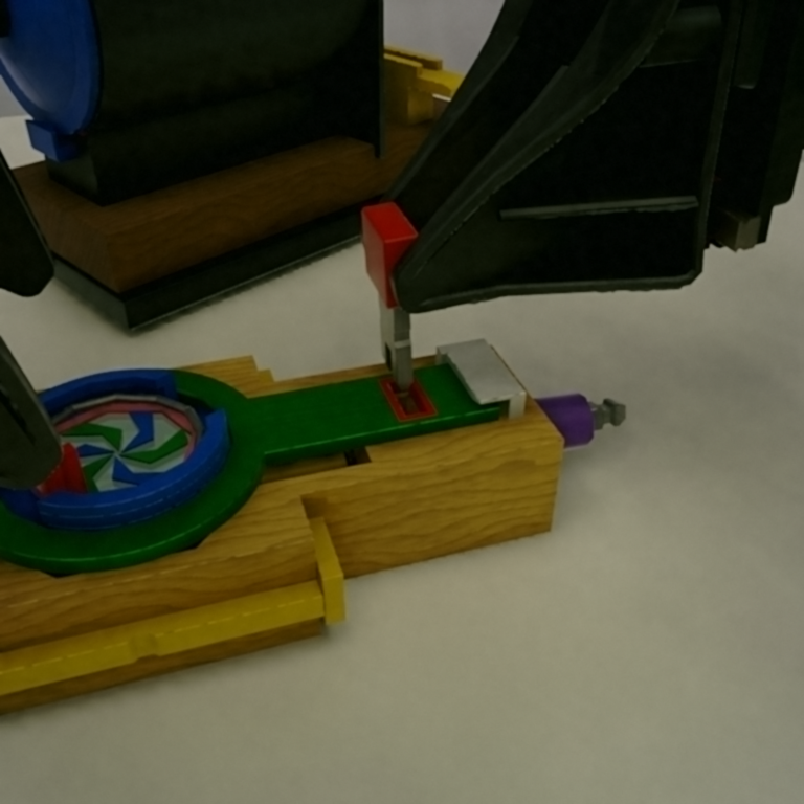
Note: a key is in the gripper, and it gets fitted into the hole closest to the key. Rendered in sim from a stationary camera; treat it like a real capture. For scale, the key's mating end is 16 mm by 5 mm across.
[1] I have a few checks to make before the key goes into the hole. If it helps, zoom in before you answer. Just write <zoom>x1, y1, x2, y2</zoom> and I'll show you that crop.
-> <zoom>260, 190, 540, 470</zoom>
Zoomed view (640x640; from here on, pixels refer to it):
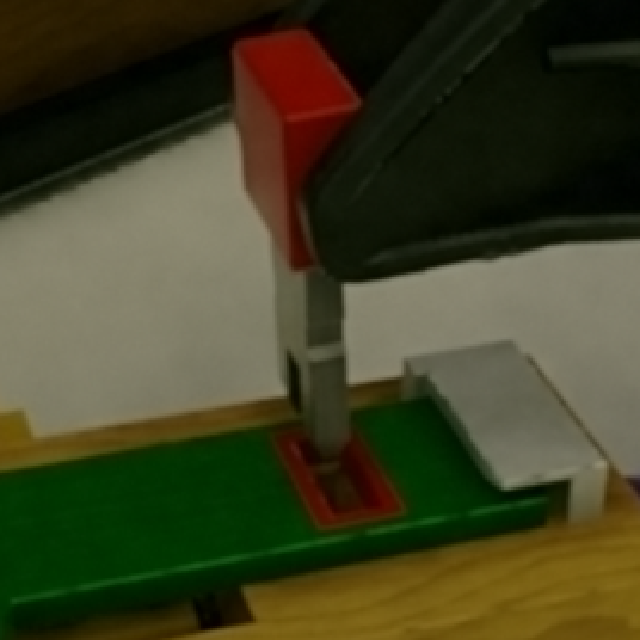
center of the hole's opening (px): [336, 472]
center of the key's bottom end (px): [315, 430]
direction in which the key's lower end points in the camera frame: [0.04, 0.79, 0.61]
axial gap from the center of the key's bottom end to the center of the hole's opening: 6.1 mm
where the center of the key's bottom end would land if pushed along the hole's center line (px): [315, 468]
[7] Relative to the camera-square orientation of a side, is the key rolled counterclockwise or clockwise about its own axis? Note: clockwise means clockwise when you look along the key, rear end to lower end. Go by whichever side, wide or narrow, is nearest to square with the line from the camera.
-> counterclockwise
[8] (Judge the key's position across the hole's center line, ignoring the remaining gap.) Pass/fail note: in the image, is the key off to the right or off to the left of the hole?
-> Off to the left
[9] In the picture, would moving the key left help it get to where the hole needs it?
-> No
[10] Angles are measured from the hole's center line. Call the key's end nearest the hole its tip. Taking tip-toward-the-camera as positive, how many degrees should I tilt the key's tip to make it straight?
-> 2.3 degrees
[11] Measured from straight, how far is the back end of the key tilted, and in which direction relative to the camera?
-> 2.3°, toward the camera
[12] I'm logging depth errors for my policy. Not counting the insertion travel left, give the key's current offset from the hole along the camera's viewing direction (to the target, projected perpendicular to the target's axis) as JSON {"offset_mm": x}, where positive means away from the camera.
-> {"offset_mm": 1.0}
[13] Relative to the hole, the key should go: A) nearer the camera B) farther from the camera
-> A
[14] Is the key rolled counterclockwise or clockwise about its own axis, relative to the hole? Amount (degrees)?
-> clockwise, 0.4 degrees
